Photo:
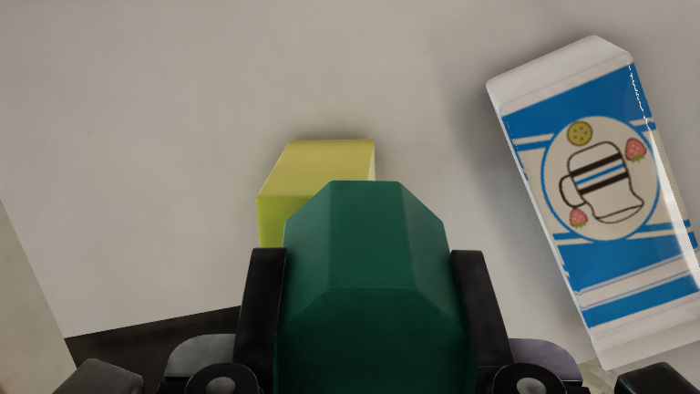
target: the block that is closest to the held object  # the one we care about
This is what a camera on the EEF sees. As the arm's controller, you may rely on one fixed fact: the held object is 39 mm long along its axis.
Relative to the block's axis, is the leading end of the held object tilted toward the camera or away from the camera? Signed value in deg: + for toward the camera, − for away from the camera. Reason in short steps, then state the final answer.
If it were straight, the held object would be seen about 24° from end-on
It's seen about 35° from end-on
Its back end leans 35 - 24 = 11° away from the camera, so its leading end points toward the camera
Final answer: 11
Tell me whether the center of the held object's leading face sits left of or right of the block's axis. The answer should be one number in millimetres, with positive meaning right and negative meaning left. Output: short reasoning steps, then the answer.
Leading end at (364, 248), block at (312, 246)
Gap along the axis ≈ 22.5 mm
Pushed straight on, it lands at (369, 214)
Its miss has a component of 48.3 px right
Scale that way ≈ 3.69 px/mm
Offset = 48.3 / 3.69 = 13.1 mm
Final answer: 13.1
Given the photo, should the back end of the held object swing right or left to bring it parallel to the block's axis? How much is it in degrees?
left, 7 deg
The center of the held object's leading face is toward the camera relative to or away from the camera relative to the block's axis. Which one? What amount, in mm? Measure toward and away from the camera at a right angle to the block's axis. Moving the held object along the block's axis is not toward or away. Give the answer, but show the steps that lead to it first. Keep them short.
Leading end at (364, 248), block at (312, 246)
Gap along the axis ≈ 22.5 mm
Pushed straight on, it lands at (369, 214)
Its miss has a component of 44.1 px toward the camera
Scale that way ≈ 3.41 px/mm
Offset = 44.1 / 3.41 = 12.9 mm
Final answer: toward, 12.9 mm
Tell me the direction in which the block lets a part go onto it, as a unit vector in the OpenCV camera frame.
[0.07, -0.33, 0.94]
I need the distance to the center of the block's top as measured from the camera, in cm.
20.1 cm
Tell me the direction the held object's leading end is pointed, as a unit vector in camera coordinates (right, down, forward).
[-0.02, -0.51, 0.86]
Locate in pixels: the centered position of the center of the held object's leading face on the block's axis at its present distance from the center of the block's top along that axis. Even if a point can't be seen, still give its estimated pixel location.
(300, 283)
